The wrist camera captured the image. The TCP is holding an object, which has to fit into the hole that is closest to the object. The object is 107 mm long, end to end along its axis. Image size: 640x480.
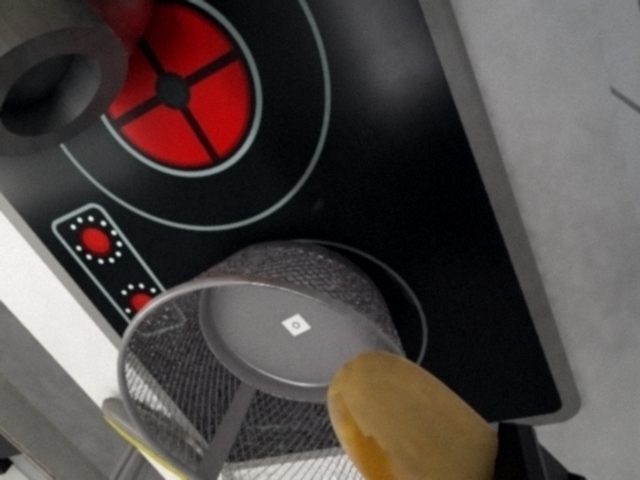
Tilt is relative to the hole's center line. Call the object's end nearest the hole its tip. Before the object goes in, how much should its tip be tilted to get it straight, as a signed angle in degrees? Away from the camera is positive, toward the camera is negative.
+2°
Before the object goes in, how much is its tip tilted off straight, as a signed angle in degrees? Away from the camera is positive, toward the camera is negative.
-2°
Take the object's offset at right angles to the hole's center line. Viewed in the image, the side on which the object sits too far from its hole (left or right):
Right
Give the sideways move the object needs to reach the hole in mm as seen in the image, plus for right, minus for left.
-10 mm
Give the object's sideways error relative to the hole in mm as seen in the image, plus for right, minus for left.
+10 mm
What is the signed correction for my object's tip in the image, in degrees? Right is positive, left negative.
5°
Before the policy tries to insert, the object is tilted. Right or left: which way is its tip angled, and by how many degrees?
Left, 5 degrees
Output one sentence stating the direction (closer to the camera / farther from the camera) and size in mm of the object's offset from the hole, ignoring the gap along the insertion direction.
The object is 11 mm farther from the camera.
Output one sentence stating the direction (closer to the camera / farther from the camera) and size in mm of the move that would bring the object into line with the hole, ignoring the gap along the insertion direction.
Move it 11 mm closer to the camera.
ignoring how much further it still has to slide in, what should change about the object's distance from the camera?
make it closer
